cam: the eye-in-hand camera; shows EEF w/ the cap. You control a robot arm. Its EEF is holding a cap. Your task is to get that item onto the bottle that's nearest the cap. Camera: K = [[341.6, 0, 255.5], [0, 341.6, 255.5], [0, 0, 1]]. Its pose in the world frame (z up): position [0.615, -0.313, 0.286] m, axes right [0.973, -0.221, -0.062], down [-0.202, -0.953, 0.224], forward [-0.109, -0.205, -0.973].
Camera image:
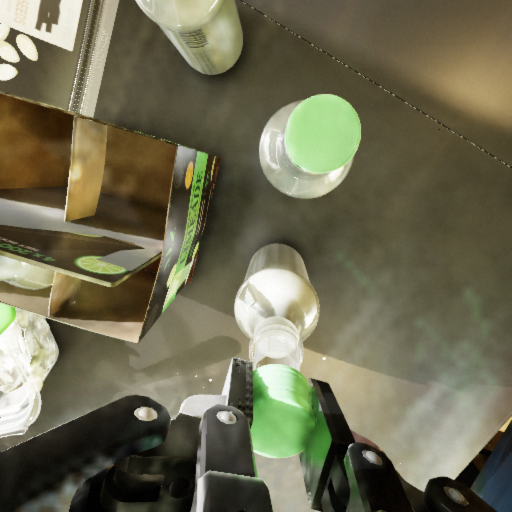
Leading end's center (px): (276, 392)
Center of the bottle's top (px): (275, 372)
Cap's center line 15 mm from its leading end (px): (276, 424)
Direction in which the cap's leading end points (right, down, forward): [0.05, -0.33, 0.94]
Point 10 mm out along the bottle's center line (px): (275, 387)
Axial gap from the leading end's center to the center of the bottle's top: 12.6 mm
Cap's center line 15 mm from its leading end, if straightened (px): (275, 420)
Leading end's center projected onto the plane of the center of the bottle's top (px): (276, 372)

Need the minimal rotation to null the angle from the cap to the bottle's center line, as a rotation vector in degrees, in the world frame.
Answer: [-6, 1, 0]

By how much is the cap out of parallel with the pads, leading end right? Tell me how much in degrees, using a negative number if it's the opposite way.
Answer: 0

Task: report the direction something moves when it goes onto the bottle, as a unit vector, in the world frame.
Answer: [0.00, 0.00, -1.00]

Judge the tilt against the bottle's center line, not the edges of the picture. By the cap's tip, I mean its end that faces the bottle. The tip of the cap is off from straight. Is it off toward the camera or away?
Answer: toward

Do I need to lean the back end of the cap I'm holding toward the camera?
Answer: Yes.

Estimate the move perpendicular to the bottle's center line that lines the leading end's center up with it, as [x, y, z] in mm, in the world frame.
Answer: [-0.1, 0.1, 0.0]

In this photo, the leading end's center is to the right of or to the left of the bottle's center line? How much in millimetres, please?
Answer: Right, 0.2 mm
